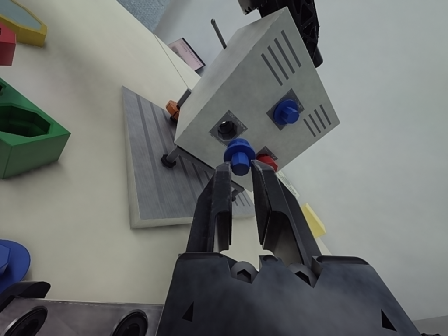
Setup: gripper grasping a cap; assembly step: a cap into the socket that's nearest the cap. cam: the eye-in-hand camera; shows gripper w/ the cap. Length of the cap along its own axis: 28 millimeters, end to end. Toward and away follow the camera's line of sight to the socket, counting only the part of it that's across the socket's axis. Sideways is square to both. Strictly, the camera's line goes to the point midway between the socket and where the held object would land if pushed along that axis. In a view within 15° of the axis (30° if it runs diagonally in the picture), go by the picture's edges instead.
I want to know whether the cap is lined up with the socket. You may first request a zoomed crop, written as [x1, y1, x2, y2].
[190, 100, 290, 200]
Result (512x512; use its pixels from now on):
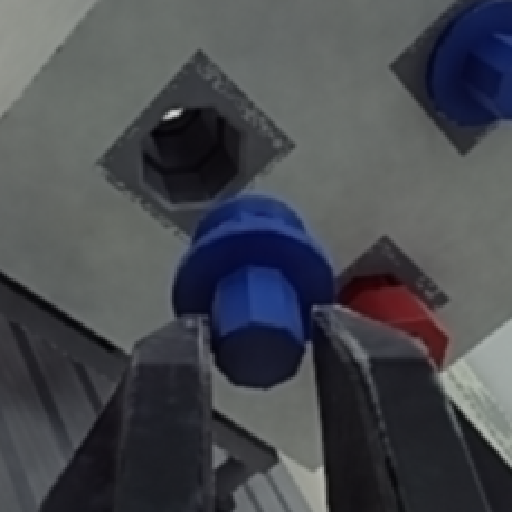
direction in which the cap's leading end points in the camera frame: [0.02, -0.64, 0.77]

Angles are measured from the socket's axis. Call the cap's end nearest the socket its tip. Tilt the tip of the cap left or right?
Left

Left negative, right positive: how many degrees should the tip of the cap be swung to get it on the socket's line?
-11.0°
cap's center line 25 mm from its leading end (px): [258, 343]
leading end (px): [248, 240]
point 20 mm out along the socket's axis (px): [216, 208]
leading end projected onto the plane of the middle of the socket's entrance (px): [205, 155]
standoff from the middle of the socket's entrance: 32.0 mm
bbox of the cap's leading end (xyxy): [193, 190, 303, 285]

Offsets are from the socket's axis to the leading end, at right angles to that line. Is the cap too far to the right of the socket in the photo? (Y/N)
Y

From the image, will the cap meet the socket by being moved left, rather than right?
Yes
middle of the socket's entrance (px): [193, 159]
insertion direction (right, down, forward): [-0.17, -0.61, 0.78]
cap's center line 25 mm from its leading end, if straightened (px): [295, 336]
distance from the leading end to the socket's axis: 2.4 mm
